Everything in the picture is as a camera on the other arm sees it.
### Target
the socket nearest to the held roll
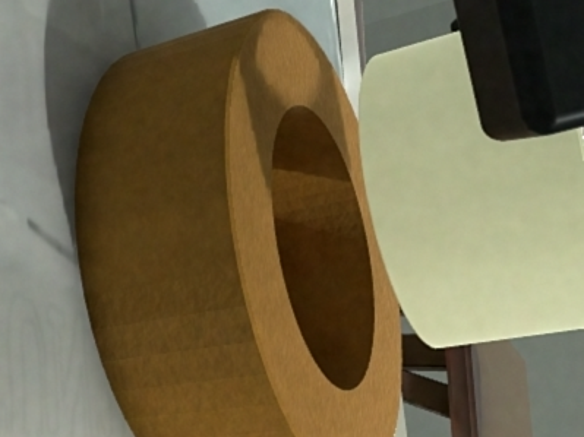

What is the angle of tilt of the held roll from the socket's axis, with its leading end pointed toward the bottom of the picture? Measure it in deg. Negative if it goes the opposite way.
1
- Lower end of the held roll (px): (409,201)
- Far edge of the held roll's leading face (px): (443,196)
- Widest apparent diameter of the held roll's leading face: 298 px
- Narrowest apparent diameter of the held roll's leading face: 75 px
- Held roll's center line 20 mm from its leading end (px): (487,184)
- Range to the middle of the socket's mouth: 37.9 cm
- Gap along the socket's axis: 2.5 cm
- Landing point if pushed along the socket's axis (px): (320,218)
